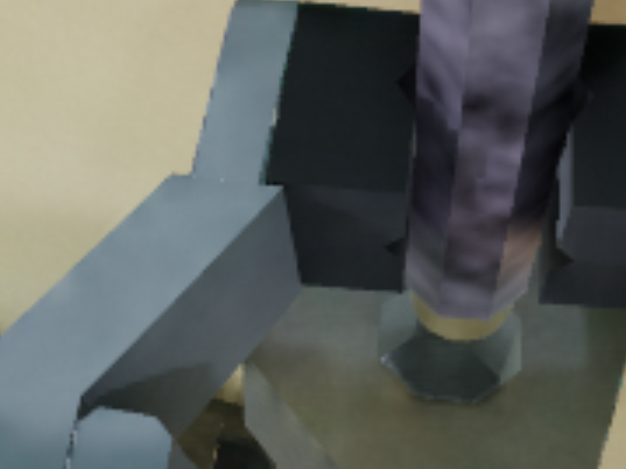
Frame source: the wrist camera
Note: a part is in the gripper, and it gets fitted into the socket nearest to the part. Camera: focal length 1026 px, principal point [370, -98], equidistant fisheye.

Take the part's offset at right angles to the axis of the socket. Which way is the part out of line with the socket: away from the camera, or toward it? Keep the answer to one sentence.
It is out of line toward the camera.
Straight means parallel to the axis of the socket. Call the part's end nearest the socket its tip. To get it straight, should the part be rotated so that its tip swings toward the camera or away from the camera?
Toward the camera
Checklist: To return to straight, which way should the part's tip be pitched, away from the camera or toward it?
The tip should be pitched 5° toward the camera.
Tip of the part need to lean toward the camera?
Yes
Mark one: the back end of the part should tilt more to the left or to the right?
right
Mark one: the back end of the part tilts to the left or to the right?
left
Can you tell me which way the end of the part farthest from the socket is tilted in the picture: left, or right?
Left
